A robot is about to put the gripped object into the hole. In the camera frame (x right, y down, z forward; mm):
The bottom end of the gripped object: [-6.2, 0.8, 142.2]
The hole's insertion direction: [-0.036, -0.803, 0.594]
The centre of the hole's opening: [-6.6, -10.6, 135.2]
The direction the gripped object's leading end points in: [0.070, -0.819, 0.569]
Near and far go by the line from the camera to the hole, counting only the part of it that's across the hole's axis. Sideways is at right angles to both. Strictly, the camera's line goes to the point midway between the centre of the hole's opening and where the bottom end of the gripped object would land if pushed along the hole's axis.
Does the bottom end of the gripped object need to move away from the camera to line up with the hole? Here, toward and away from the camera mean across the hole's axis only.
no
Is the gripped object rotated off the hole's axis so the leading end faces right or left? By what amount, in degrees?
right, 6°
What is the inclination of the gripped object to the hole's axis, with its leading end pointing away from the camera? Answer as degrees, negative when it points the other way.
-2
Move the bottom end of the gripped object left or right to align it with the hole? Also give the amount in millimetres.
left, 1 mm
